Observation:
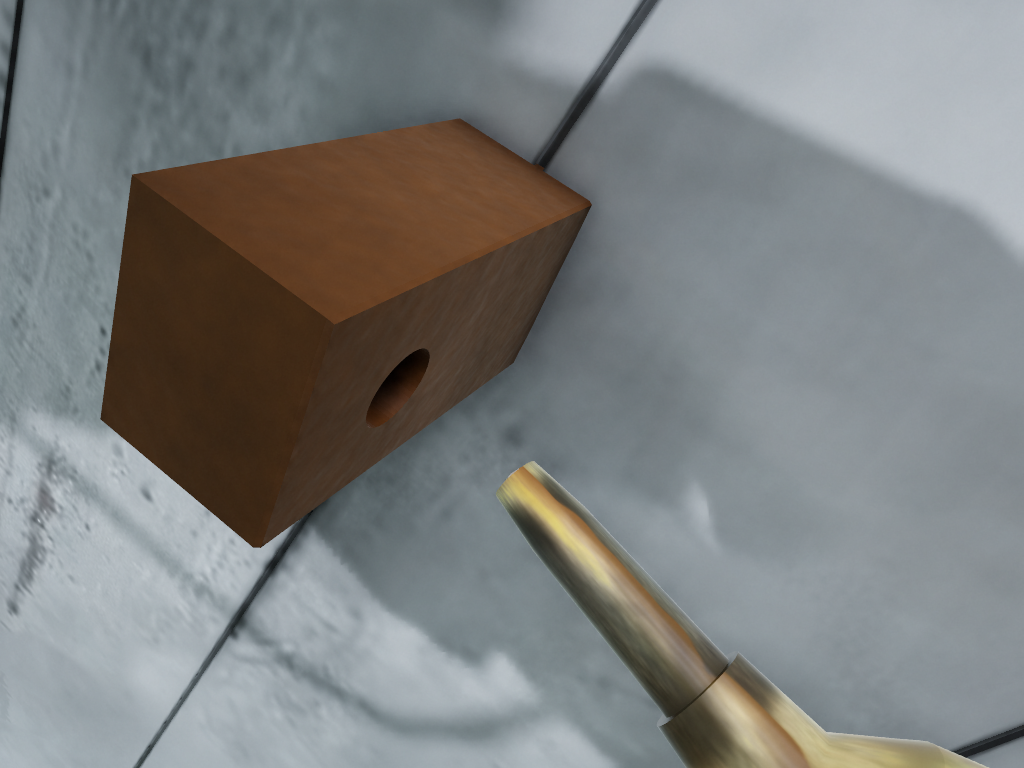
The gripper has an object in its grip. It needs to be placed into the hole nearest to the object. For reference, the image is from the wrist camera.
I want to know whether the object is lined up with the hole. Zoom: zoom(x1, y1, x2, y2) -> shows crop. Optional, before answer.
zoom(310, 220, 790, 700)
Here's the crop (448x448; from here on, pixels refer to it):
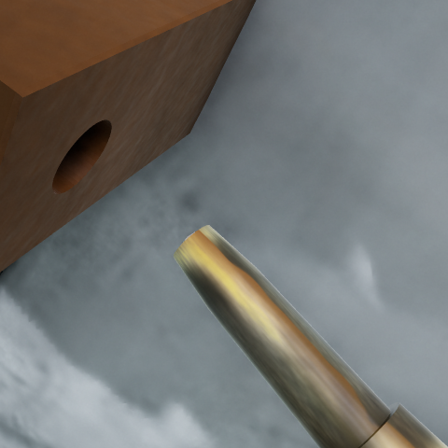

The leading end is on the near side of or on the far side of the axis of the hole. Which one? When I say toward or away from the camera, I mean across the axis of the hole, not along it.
far side

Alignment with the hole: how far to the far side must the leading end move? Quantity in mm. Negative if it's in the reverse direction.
-7

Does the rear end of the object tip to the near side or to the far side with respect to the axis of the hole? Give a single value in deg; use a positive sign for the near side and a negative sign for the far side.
5

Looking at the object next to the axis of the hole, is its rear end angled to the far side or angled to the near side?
near side
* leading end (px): (187, 236)
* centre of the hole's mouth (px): (82, 157)
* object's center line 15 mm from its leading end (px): (273, 337)
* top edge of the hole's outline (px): (110, 121)
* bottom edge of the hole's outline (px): (55, 193)
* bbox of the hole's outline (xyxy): [52, 119, 111, 194]
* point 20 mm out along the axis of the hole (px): (227, 265)
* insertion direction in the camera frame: [-0.80, -0.57, 0.21]
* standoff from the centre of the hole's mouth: 14 mm
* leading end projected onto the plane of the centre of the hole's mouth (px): (97, 169)
